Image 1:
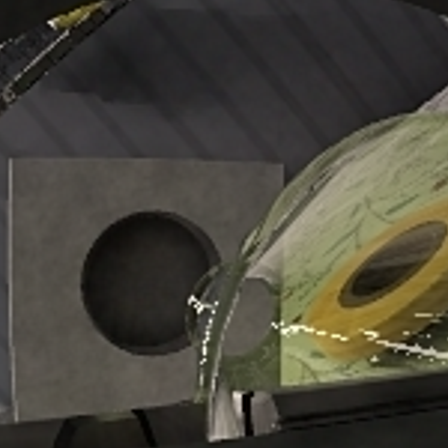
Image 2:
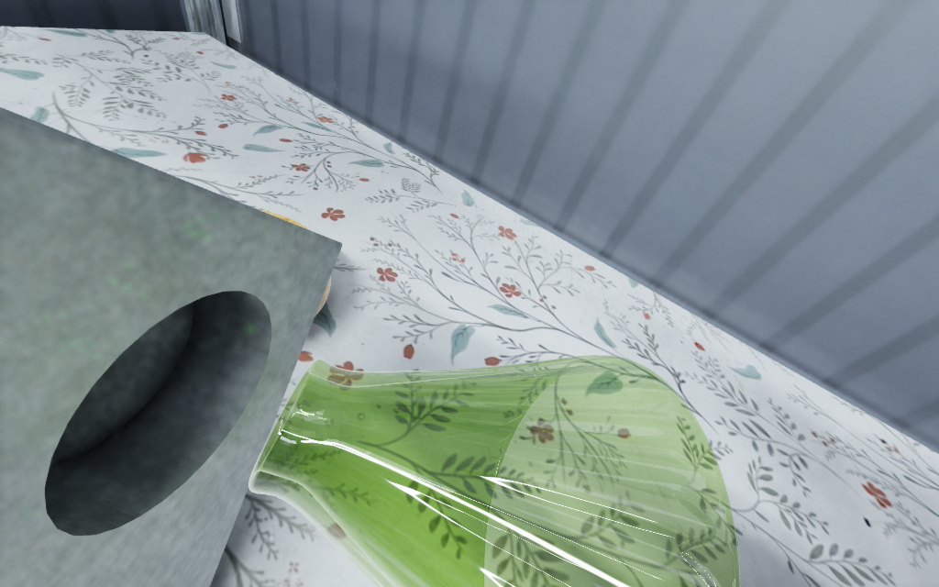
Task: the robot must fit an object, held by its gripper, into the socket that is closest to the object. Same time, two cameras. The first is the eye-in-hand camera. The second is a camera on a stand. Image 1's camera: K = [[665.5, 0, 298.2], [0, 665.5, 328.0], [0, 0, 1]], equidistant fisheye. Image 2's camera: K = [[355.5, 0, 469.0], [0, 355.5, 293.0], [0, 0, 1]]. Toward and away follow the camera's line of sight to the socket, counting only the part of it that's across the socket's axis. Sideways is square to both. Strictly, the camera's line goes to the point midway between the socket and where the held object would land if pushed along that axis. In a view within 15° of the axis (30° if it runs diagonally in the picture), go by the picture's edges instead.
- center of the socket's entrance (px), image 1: (153, 283)
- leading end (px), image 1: (235, 314)
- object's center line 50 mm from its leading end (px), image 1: (345, 353)
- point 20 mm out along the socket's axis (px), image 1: (163, 288)
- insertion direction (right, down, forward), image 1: [-0.33, -0.12, 0.94]
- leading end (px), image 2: (283, 418)
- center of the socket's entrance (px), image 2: (192, 400)
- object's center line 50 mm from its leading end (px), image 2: (471, 483)
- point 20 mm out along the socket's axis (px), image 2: (300, 442)
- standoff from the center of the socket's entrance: 8 mm
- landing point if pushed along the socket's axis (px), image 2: (252, 405)
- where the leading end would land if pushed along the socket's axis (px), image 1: (228, 311)
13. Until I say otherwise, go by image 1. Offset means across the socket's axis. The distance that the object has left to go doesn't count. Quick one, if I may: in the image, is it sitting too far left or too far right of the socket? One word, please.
right
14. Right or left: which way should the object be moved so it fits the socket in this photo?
left
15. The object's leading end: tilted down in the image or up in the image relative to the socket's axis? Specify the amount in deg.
up, 4.7 degrees
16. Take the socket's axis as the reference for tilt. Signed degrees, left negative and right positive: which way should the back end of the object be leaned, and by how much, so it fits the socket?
-13.6°
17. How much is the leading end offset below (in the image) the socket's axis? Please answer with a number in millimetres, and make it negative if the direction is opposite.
8
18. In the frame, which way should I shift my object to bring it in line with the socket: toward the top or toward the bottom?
top
